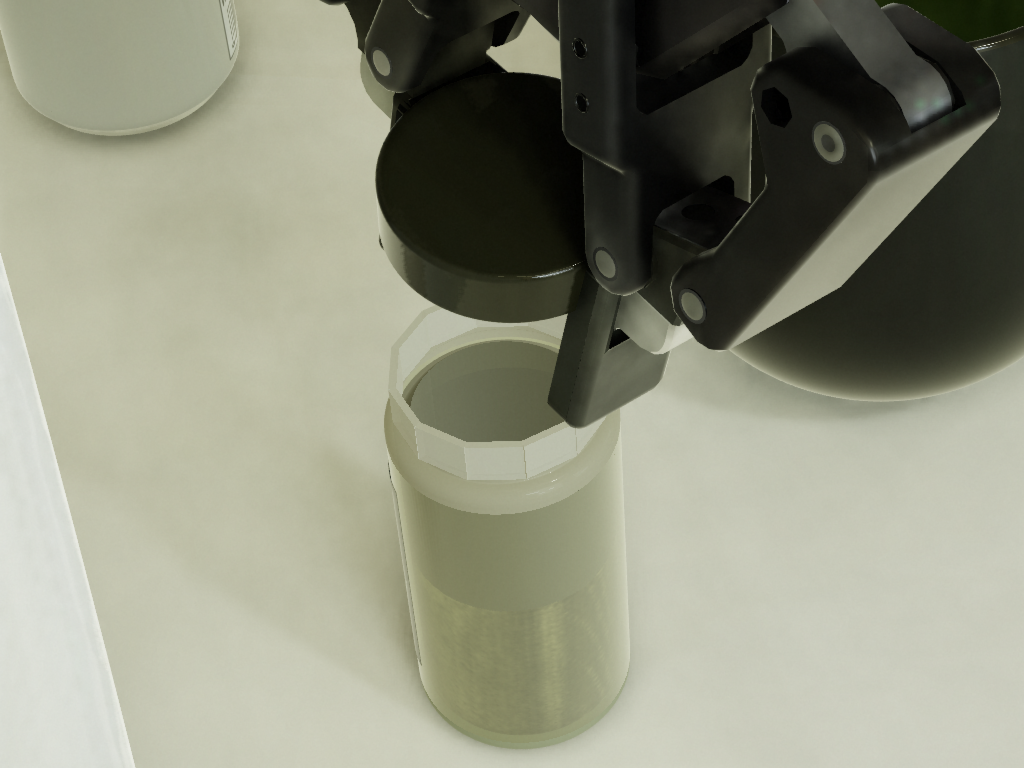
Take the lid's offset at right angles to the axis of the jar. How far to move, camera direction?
3.3 mm toward the camera.
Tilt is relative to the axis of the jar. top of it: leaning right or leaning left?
right
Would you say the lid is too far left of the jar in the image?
No
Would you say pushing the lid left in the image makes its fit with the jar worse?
No
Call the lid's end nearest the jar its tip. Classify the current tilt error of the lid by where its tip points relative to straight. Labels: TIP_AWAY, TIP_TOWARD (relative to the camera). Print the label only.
TIP_AWAY
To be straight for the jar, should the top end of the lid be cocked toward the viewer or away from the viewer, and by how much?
Away from the viewer, 6.7°
